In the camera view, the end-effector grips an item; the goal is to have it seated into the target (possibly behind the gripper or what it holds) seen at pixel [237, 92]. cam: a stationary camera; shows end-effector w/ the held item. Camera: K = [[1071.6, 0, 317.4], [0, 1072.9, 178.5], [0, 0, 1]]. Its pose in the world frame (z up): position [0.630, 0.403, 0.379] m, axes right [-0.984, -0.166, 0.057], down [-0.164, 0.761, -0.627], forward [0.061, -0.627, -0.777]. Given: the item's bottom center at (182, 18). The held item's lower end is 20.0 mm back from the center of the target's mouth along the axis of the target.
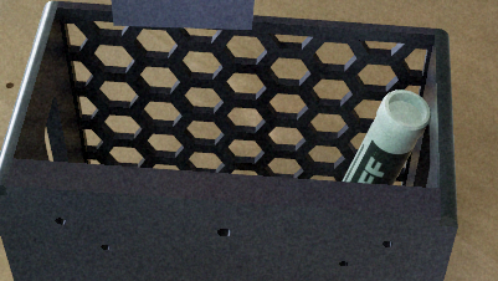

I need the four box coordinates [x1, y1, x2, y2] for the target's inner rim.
[12, 7, 440, 188]

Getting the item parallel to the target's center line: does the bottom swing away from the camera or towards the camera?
towards

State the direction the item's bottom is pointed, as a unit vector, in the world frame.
[0.01, -0.02, -1.00]

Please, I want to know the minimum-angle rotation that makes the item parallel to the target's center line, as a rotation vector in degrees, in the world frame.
[1, 1, 0]

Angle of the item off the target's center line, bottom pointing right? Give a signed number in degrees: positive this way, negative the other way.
0

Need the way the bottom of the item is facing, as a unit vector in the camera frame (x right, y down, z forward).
[-0.07, 0.61, 0.79]

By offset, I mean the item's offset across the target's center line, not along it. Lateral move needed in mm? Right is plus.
16 mm

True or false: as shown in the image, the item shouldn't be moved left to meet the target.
True

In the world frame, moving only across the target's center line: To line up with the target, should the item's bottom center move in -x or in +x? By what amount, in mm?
-x, 19 mm

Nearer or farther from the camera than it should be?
farther

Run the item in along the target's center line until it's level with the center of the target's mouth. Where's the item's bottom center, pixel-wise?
(184, 65)

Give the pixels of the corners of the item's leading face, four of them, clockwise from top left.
(112, 5), (252, 10), (251, 30), (110, 26)

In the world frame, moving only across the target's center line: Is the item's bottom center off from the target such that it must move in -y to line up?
no
